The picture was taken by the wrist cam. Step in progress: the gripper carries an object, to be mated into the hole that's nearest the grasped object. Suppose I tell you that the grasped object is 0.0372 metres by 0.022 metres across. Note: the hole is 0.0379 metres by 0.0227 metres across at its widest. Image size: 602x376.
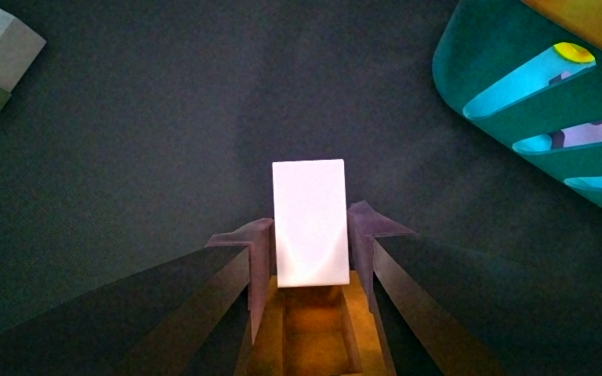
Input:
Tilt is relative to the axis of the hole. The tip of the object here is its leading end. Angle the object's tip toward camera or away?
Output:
away
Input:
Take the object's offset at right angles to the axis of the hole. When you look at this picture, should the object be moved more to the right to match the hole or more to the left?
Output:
right
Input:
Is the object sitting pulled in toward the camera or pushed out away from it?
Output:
Pushed out away from the camera, 11.9 mm.
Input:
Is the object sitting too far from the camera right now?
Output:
Yes
